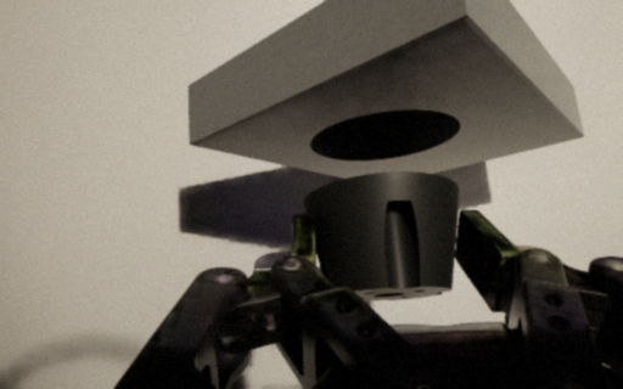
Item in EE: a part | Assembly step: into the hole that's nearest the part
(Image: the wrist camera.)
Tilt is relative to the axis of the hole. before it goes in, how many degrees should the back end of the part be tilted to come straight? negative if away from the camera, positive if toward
-8°

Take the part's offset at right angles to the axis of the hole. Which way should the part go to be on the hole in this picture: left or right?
right

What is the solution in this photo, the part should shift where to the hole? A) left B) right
B

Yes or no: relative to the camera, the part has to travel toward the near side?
No
